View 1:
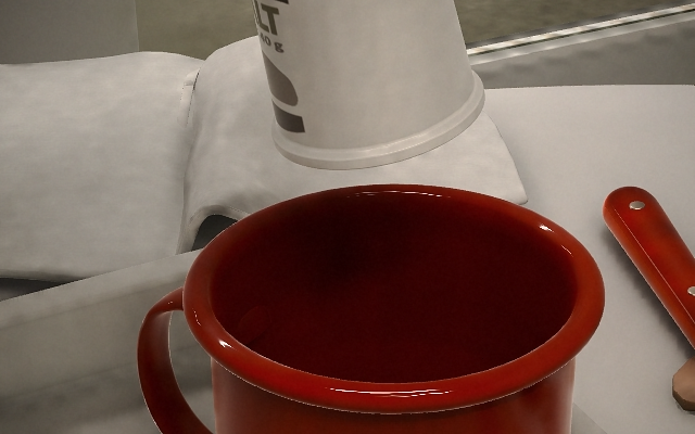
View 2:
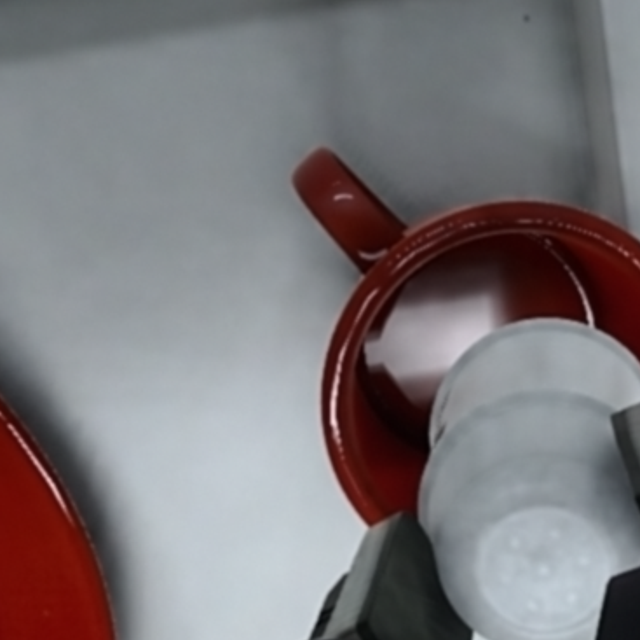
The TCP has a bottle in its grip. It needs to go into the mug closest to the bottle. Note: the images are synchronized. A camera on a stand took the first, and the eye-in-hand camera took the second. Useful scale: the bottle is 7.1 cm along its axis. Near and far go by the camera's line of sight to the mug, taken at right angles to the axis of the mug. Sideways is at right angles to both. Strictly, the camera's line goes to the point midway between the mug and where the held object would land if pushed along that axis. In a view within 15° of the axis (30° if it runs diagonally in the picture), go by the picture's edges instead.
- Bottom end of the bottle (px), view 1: [378, 117]
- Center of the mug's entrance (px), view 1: [395, 279]
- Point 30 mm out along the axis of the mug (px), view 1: [391, 156]
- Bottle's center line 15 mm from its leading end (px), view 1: [364, 53]
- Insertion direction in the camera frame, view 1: [0.03, 0.88, 0.48]
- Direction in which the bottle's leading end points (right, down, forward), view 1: [0.21, 0.86, 0.47]
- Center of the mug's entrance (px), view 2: [525, 411]
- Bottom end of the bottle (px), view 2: [547, 435]
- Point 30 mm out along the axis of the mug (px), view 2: [546, 450]
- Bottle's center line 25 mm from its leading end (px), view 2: [546, 472]
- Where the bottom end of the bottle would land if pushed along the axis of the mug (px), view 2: [520, 388]
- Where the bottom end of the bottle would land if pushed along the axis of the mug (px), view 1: [383, 268]

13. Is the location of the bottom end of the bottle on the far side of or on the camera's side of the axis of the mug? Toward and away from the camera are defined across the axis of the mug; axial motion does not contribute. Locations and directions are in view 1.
Far side

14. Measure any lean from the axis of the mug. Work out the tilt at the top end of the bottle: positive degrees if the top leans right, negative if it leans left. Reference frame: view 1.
-10°

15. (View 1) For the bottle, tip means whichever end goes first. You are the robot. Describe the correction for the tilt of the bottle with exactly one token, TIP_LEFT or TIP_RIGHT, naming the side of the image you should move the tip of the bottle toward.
TIP_LEFT

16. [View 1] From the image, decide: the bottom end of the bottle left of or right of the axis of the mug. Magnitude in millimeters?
2.5 mm left
